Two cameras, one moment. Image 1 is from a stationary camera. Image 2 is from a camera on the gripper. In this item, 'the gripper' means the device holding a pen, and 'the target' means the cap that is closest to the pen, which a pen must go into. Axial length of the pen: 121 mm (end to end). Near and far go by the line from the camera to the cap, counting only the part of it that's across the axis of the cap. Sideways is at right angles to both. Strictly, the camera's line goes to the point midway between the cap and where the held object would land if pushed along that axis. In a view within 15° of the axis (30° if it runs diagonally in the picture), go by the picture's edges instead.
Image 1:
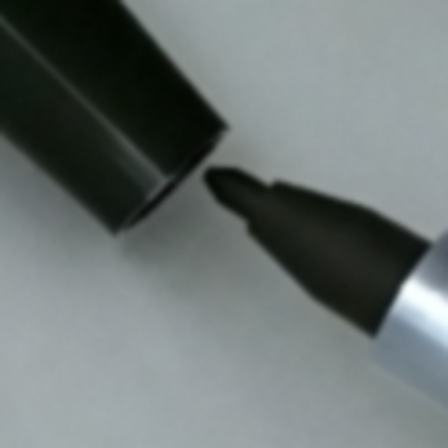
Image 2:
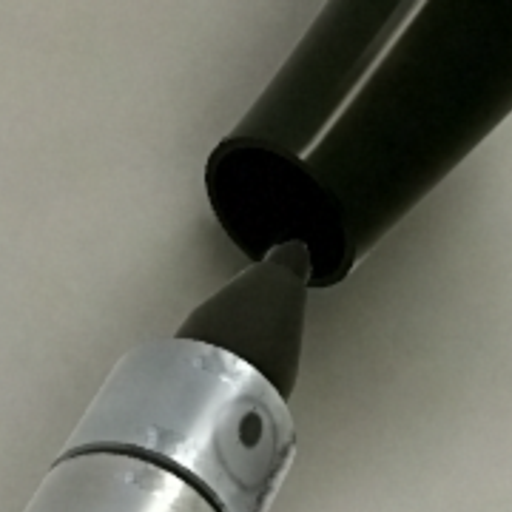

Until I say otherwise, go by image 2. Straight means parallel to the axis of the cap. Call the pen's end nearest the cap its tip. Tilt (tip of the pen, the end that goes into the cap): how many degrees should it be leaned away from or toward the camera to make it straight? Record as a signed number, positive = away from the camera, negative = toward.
-16°

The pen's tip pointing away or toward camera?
away

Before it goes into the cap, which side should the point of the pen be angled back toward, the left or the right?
It should be angled back toward the right.

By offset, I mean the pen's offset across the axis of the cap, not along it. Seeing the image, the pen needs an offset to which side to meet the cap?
The left
